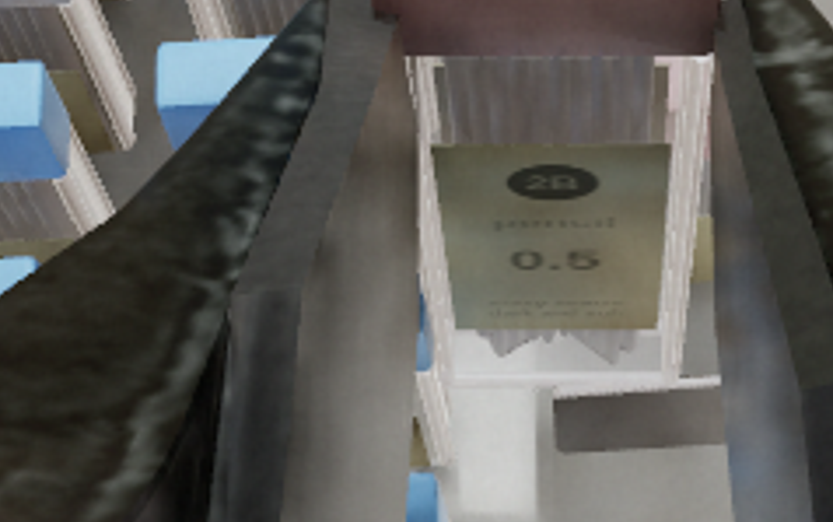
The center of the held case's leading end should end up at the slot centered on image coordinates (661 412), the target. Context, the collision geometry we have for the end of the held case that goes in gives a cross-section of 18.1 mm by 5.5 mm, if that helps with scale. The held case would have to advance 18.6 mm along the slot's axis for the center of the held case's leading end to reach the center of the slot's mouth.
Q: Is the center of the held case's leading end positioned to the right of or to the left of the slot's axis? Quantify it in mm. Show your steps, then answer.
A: Leading end at (558,354), slot at (661,412)
Gap along the axis ≈ 18.6 mm
Pushed straight in, it lands at (562,417)
Its miss has a component of 99.1 px to the left
Scale that way ≈ 12.29 px/mm
Offset = 99.1 / 12.29 = 8.1 mm
So: 8.1 mm left

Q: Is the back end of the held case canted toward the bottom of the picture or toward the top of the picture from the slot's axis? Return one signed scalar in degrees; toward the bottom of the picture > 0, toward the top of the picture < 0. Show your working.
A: Leading end at (558,354)
50 mm back along its center line: (551,102)
If it were straight, that would be at (541,117)
The difference has a component of 15.2 px toward the top of the picture
At about 15.99 px/mm, that's 15.2 / 15.99 = 1.0 mm
Its back end leans asin(1.0 / 50) = 1° that way, so its leading end points toward the bottom of the picture
So: -1

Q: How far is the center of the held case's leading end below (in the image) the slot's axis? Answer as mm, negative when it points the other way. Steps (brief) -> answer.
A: Leading end at (558,354), slot at (661,412)
Gap along the axis ≈ 18.6 mm
Pushed straight in, it lands at (562,417)
Its miss has a component of 4.8 px toward the bottom of the picture
Scale that way ≈ 12.18 px/mm
Offset = 4.8 / 12.18 = 0.4 mm
So: +0.4

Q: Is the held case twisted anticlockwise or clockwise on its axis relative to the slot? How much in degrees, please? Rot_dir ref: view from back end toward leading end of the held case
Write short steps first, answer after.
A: Across its leading end, its midline runs from (437,354) to (678,353)
Matched to the slot, that would run from (438,361) to (677,347)
So it's rolled about 3° clockwise
So: 3° clockwise

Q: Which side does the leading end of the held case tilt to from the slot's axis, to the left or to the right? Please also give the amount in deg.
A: 1° left

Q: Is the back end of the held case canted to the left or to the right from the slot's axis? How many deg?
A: 1° right
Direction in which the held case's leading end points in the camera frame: [-0.01, 0.47, 0.88]
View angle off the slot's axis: 15°
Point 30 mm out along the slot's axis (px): (667,304)
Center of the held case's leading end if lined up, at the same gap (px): (665,349)
